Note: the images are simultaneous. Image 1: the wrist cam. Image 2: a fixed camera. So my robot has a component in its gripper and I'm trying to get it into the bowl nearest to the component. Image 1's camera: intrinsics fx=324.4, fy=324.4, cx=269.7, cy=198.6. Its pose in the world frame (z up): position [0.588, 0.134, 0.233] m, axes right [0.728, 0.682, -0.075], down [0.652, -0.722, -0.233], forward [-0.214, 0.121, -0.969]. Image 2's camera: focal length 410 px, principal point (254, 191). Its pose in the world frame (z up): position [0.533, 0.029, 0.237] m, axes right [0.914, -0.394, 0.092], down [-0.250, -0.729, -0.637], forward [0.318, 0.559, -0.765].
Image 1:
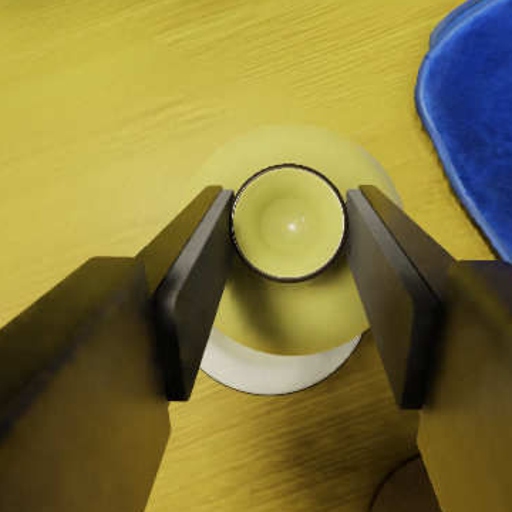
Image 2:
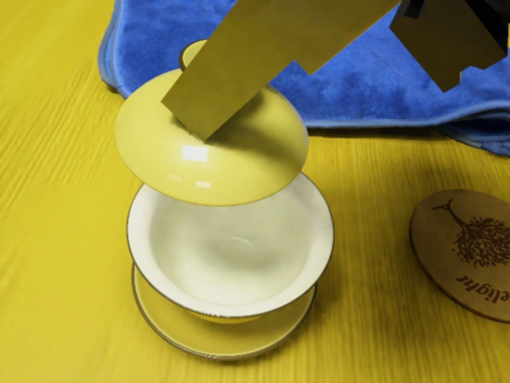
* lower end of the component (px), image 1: (288, 232)
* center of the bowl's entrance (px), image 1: (267, 279)
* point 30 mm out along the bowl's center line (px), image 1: (259, 279)
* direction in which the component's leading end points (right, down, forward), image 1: [0.06, 0.18, 0.98]
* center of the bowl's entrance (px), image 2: (233, 218)
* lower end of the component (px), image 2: (214, 130)
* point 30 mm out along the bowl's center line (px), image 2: (237, 172)
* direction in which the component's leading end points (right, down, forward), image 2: [-0.15, 0.63, 0.77]
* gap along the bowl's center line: 36.7 mm
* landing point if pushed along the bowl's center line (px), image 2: (213, 190)
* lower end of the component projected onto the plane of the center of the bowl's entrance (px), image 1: (290, 243)
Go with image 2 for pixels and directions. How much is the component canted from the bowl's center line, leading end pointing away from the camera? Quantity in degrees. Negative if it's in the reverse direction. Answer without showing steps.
1
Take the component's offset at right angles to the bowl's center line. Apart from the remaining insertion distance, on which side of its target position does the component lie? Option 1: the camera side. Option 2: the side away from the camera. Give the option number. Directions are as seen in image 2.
2
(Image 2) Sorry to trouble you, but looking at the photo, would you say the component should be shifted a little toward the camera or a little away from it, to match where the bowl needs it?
toward
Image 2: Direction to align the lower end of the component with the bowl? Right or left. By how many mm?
right, 9.7 mm
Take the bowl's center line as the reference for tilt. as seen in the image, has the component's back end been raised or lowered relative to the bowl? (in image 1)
it's been lowered.
